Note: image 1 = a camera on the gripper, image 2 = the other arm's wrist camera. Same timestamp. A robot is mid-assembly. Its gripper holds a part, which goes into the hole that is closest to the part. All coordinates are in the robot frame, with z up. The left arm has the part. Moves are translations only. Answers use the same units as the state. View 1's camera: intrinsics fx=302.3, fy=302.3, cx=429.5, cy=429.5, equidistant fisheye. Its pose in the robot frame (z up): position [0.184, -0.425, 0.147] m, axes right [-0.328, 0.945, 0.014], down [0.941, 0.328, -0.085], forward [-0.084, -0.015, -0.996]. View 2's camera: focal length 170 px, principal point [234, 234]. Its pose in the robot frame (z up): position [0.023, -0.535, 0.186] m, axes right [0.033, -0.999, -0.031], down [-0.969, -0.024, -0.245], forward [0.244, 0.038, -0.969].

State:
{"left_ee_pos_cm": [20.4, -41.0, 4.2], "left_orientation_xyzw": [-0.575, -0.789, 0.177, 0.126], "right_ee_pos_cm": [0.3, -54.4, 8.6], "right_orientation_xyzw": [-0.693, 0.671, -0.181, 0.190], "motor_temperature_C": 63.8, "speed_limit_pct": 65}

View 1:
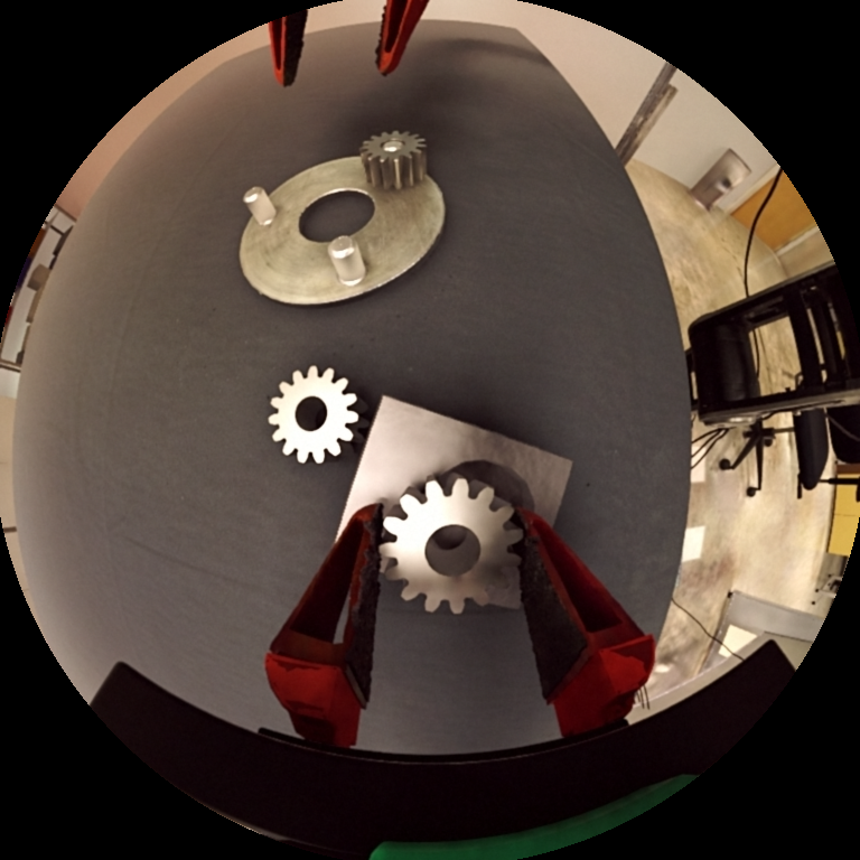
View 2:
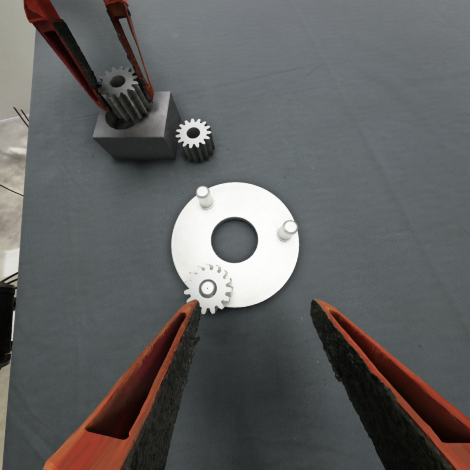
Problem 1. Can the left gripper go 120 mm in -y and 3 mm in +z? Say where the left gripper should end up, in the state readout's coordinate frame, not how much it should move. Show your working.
Now at [20.4, -41.0, 4.2]
Move by [0.0, -12.0, 0.3]
x: 20.4 + 0.0 = 20.4
y: -41.0 - 12.0 = -53.0
z: 4.2 + 0.3 = 4.5
Final answer: [20.4, -53.0, 4.5]
